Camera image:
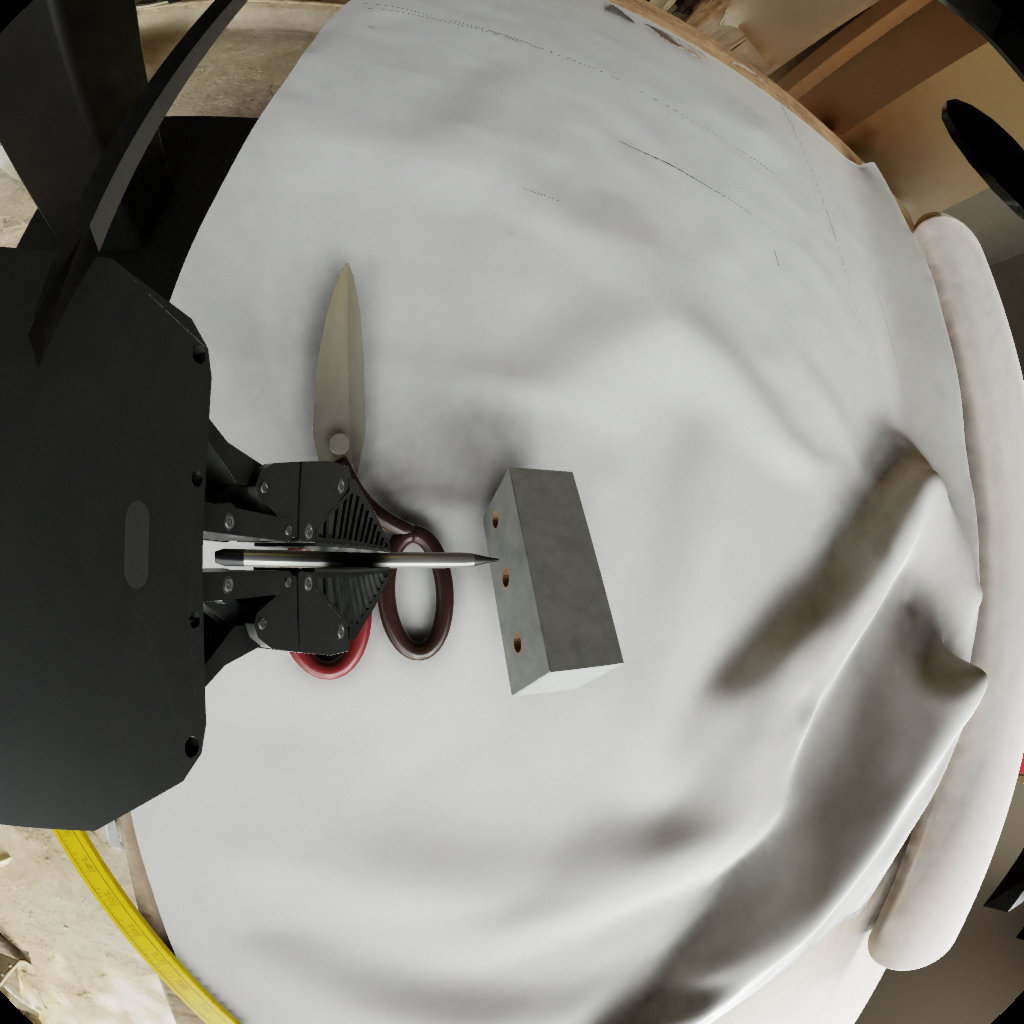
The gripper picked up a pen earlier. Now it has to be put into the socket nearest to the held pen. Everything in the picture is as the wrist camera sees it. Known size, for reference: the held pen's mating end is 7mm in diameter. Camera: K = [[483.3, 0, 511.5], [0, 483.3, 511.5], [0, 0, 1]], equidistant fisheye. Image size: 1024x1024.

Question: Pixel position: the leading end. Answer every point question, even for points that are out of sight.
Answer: [498, 559]
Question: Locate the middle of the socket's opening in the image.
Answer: [505, 577]
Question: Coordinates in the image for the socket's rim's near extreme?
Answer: [509, 578]
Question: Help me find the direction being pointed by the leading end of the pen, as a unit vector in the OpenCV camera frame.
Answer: [0.90, 0.03, 0.44]
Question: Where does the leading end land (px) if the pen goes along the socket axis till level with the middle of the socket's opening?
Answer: [502, 559]
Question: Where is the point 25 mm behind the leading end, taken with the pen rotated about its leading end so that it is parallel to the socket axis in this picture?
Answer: [449, 559]
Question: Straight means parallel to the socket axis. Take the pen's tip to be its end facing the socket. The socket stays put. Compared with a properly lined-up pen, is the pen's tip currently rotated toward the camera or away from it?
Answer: The tip is rotated 5° away from the camera.
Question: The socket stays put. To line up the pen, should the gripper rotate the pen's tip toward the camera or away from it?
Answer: Rotate the tip 5° toward the camera.
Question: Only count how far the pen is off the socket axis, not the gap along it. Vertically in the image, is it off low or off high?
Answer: High
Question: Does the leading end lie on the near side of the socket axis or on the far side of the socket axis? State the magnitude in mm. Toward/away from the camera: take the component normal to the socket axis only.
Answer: 4 mm to the far side
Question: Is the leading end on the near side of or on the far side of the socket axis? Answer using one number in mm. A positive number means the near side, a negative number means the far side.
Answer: -4
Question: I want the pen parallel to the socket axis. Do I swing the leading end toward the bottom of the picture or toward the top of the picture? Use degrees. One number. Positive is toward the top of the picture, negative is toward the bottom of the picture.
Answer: -1
